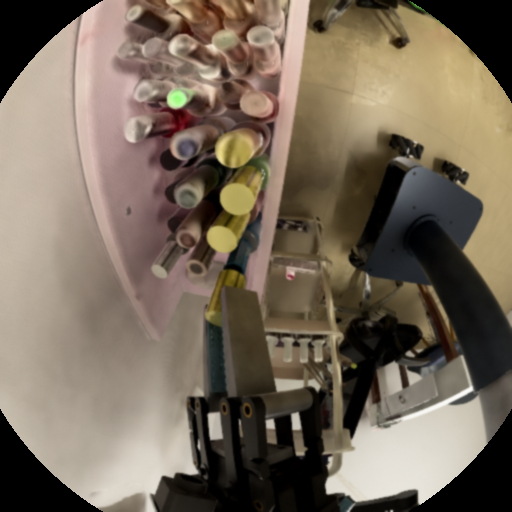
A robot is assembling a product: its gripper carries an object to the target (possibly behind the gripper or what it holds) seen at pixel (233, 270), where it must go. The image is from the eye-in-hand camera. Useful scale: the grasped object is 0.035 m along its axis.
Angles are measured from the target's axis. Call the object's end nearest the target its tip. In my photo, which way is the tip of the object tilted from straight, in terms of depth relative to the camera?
Toward the camera
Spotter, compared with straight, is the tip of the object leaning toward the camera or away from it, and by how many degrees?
Toward the camera, 3.1°
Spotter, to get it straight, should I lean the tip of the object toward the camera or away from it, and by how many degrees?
Away from the camera, 3.1°
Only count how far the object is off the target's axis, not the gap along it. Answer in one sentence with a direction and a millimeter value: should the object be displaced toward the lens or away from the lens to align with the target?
It should be displaced 5.3 mm toward the lens.
